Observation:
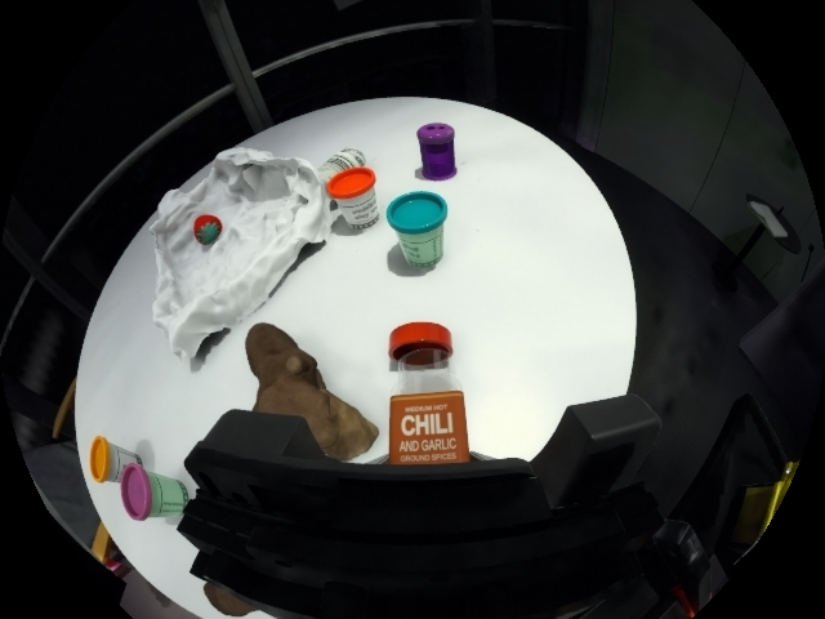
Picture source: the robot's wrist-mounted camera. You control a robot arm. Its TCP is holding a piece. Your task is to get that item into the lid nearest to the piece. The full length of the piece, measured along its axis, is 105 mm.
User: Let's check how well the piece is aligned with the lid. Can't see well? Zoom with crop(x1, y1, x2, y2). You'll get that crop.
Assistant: crop(360, 330, 530, 500)
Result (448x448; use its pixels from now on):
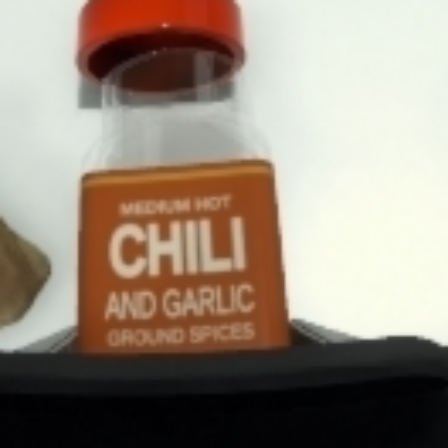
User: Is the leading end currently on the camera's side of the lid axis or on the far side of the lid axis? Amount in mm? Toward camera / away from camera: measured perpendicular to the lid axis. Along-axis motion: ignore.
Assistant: Hard to tell from this view: probably between 3 mm to the camera's side and 7 mm to the far side. I'd look again from closer, or from another side.
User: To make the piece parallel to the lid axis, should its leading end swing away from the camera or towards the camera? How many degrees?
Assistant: 9° towards
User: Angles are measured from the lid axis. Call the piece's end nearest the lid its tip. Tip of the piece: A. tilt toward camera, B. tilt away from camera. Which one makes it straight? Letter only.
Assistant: A
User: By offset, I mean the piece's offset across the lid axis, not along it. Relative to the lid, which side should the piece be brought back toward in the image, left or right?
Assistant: Left
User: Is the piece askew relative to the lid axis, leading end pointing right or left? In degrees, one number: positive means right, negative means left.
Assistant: -1
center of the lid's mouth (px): [160, 63]
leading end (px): [177, 88]
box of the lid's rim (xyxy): [86, 31, 235, 90]
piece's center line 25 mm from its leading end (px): [181, 178]
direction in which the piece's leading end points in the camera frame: [-0.01, -0.76, 0.65]
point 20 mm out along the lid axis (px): [162, 137]
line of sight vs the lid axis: 67°
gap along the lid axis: 7 mm
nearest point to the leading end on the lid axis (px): [161, 88]
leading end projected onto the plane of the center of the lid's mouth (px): [176, 63]
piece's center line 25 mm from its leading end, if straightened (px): [180, 183]
